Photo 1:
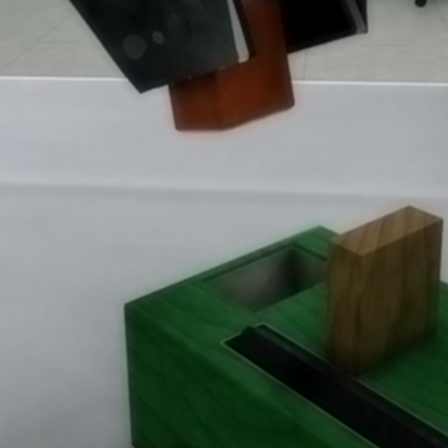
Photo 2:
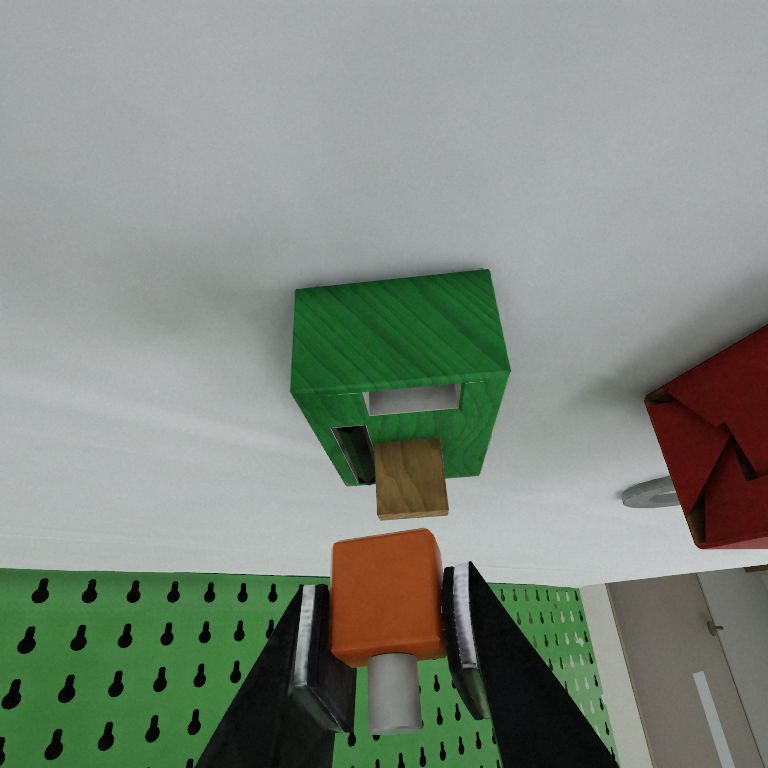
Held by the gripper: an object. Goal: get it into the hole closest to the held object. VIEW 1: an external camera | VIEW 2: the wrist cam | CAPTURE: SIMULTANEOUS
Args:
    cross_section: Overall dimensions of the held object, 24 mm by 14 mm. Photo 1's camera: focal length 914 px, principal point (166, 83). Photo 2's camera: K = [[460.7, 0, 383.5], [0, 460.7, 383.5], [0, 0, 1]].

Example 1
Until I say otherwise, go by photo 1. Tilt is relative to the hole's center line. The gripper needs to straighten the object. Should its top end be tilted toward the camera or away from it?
toward

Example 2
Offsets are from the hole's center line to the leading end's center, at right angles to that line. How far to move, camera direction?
5.7 mm away from the camera.

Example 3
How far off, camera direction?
5.7 mm too close to the camera.

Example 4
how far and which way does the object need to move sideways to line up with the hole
7.4 mm right

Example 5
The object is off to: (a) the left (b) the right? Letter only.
a

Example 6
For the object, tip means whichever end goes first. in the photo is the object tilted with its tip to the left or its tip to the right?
right

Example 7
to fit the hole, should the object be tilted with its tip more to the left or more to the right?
left

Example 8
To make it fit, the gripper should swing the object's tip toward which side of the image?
Left
